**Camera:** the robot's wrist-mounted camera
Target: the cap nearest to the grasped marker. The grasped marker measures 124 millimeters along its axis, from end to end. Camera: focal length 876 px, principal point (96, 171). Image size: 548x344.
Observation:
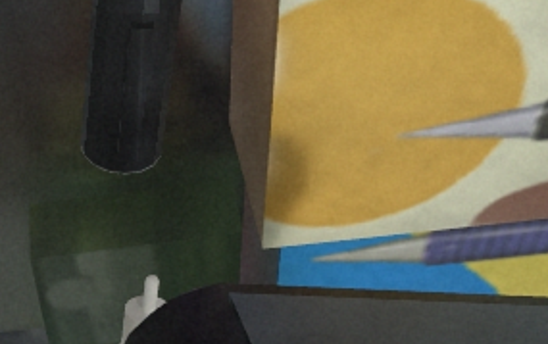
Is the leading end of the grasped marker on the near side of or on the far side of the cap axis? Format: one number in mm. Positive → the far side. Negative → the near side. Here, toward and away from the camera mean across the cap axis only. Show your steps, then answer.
Leading end at (152, 275), cap at (121, 147)
Gap along the axis ≈ 30.2 mm
Pushed straight in, it lands at (177, 127)
Its miss has a component of 26.8 px to the far side
Scale that way ≈ 5.13 px/mm
Offset = 26.8 / 5.13 = 5.2 mm
Answer: +5.2
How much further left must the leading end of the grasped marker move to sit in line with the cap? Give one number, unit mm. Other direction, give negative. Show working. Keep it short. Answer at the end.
Leading end at (152, 275), cap at (121, 147)
Gap along the axis ≈ 30.2 mm
Pushed straight in, it lands at (177, 127)
Its miss has a component of 52.6 px right
Scale that way ≈ 7.82 px/mm
Offset = 52.6 / 7.82 = 6.7 mm
Answer: +6.7
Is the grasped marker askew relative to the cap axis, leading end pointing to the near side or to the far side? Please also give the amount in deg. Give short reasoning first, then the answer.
Leading end at (152, 275)
10 mm back along its center line: (146, 326)
If it were straight, that would be at (146, 315)
The difference has a component of 12.5 px to the near side
At about 5.03 px/mm, that's 12.5 / 5.03 = 2.5 mm
Its back end leans asin(2.5 / 10) = 14° that way, so its leading end points to the far side
Answer: 14 degrees to the far side
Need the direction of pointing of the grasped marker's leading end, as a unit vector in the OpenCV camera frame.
[0.07, -0.87, -0.49]
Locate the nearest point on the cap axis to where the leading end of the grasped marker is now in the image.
(105, 296)
